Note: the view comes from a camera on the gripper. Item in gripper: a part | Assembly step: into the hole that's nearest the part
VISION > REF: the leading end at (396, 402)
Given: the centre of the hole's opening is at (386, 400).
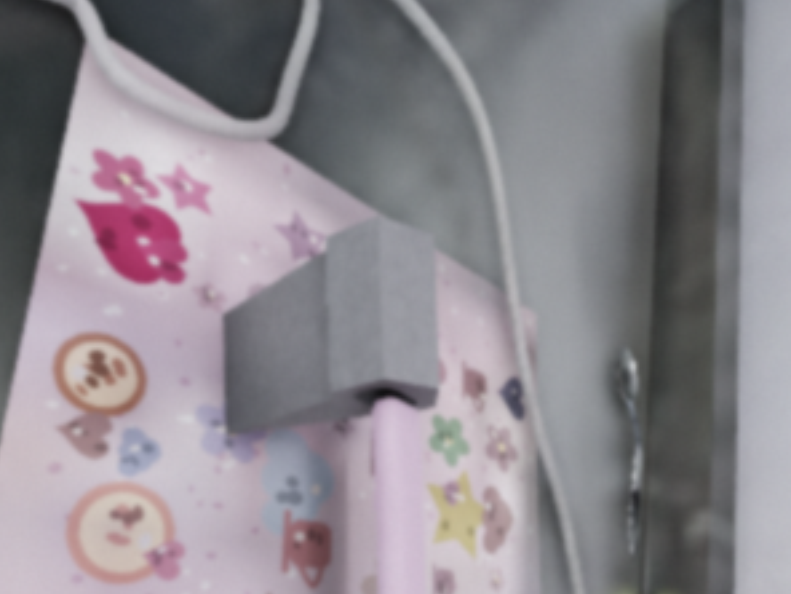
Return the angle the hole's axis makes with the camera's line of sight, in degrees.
72°
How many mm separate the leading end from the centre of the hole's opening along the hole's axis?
2 mm
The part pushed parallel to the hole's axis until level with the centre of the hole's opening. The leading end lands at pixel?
(396, 396)
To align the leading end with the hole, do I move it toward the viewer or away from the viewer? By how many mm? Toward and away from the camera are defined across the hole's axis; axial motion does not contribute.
away, 3 mm
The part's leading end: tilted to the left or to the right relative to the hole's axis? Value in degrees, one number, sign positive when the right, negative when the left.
1
